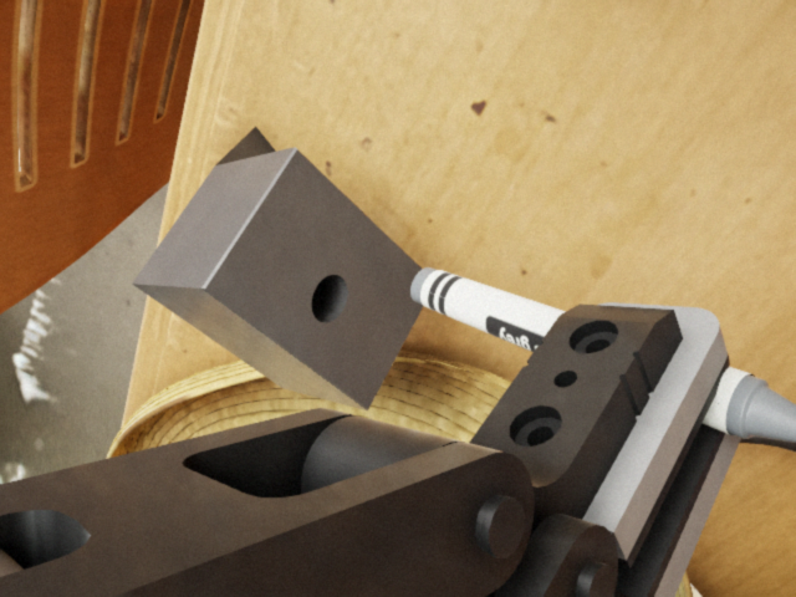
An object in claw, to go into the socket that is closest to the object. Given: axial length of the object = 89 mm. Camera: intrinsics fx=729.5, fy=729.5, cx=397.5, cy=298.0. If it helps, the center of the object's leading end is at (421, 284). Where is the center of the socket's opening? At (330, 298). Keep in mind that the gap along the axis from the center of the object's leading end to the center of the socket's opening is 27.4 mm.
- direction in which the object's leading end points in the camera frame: [-0.53, -0.22, 0.82]
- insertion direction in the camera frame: [-0.63, -0.04, 0.78]
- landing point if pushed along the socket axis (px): (349, 281)

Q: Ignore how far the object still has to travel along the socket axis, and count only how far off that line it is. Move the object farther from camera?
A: No

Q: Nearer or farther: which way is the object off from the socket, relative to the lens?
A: Farther

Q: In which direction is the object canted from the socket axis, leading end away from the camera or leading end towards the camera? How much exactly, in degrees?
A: away, 6.0°

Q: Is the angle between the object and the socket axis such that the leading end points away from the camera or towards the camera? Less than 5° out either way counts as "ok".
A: away

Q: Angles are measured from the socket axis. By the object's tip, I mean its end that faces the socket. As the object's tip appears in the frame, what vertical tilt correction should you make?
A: Tip tilted down

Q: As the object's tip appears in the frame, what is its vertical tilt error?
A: Tip tilted up
